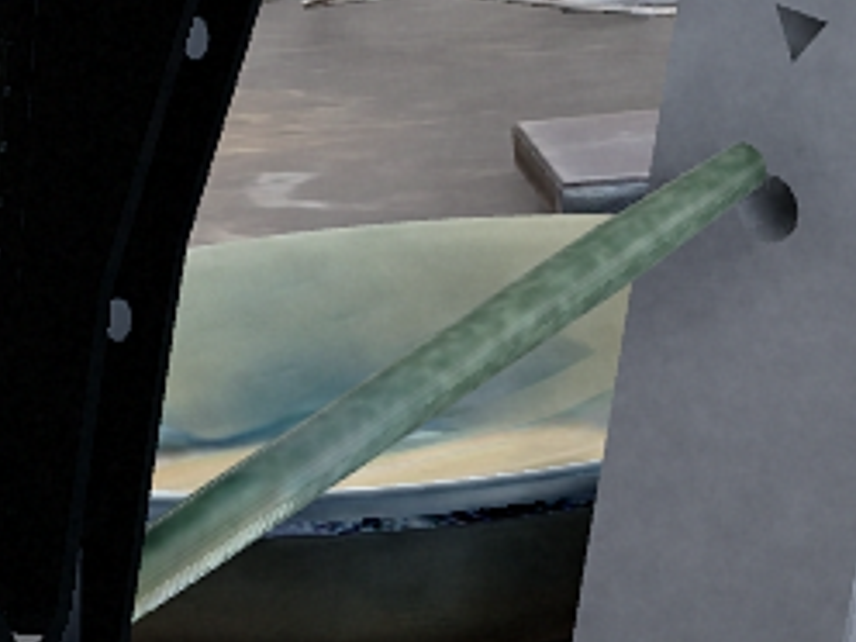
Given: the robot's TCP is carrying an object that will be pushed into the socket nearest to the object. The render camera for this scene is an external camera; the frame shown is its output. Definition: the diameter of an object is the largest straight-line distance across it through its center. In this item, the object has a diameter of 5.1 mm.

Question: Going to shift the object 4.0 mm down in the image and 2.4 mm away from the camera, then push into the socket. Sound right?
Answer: Not yet. Swing the object's rear end 8° up in the image and 4° toward the camera, pivoting on its leading end. Then make that move, and push it straight in.
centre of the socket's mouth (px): (767, 208)
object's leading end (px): (752, 161)
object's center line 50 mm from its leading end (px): (397, 399)
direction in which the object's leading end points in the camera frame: [0.48, -0.41, 0.78]
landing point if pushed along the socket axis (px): (772, 153)
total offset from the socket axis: 4.7 mm
